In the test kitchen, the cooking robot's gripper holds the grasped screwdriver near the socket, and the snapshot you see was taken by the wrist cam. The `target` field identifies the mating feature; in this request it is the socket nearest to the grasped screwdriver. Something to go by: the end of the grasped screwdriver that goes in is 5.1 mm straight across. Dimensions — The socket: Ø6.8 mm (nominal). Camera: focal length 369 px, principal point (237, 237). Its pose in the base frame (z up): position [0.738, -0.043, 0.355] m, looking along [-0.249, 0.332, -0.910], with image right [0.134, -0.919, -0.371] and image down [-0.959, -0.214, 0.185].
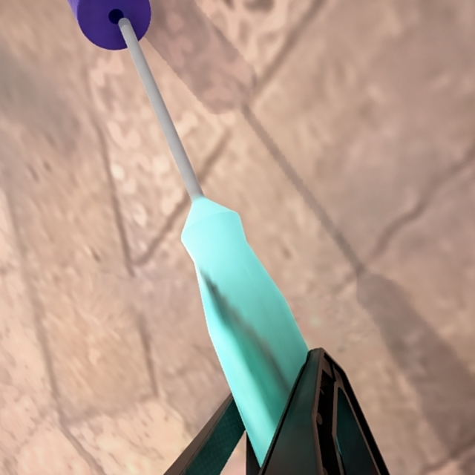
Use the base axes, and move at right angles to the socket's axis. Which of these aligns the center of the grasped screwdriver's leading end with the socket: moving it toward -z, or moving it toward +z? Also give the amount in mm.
+z, 2.5 mm
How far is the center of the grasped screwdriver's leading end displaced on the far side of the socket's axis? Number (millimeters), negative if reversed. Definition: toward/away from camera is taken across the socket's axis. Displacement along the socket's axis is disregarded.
+2.1
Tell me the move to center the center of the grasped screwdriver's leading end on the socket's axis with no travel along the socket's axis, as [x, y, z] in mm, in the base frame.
[0.1, 1.0, 2.5]
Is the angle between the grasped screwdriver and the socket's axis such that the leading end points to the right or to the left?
Right
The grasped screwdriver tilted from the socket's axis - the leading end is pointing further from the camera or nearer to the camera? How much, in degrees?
Nearer, 4°
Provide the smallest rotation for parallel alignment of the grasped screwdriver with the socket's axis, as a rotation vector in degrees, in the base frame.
[0, 2, 5]
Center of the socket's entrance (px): (116, 16)
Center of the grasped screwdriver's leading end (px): (124, 23)
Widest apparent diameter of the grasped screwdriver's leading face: 12 px
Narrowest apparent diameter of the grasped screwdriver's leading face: 10 px
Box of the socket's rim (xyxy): [108, 8, 123, 24]
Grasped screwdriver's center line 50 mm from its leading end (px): (159, 107)
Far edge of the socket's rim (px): (119, 23)
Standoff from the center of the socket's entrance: 3.2 mm
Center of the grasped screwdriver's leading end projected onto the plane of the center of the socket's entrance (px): (121, 18)
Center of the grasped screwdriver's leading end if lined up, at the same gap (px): (118, 20)
